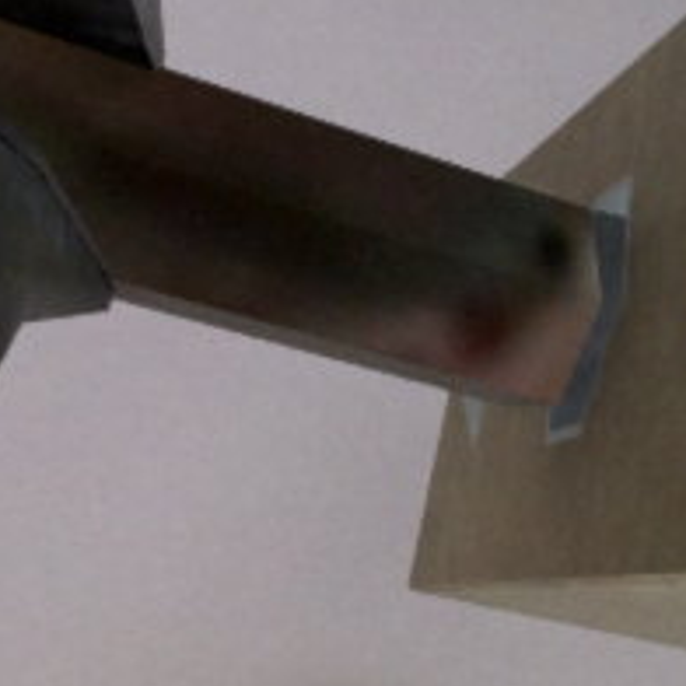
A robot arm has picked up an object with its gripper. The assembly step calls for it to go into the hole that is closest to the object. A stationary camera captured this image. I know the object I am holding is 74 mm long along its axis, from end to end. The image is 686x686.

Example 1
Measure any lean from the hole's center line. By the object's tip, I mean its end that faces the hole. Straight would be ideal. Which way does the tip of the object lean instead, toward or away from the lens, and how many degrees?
Away from the lens, 15°
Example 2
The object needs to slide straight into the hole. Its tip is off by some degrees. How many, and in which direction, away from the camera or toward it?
15 degrees, away from the camera.
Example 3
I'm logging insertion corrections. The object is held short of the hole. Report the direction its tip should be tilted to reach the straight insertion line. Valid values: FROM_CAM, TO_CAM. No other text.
TO_CAM
